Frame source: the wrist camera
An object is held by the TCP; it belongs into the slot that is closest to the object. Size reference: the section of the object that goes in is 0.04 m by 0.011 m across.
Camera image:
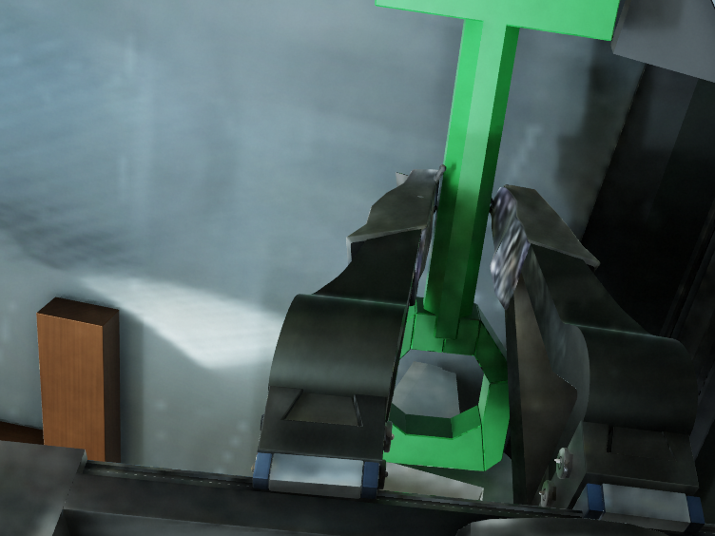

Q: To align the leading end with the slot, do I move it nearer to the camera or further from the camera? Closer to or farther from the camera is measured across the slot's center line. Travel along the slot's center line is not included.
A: nearer
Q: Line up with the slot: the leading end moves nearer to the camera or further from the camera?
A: nearer
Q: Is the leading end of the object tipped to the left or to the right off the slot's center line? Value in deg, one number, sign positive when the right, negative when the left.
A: 6
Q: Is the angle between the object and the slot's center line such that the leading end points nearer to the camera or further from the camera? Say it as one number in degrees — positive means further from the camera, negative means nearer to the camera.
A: -5
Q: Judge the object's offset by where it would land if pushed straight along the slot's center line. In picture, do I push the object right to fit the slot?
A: No
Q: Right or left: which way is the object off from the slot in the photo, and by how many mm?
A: Right, 2.7 mm
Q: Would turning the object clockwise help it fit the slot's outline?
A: Yes.
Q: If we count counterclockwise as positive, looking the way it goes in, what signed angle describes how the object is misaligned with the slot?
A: 9°
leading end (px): [424, 455]
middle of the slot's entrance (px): [405, 482]
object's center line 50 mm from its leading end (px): [451, 281]
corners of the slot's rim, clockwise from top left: [334, 447], [483, 487], [480, 518], [323, 475]
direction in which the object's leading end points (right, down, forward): [-0.14, 0.92, 0.36]
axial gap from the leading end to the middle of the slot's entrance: 4.5 mm
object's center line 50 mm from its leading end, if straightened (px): [471, 294]
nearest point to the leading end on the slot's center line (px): [409, 468]
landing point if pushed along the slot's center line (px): [420, 468]
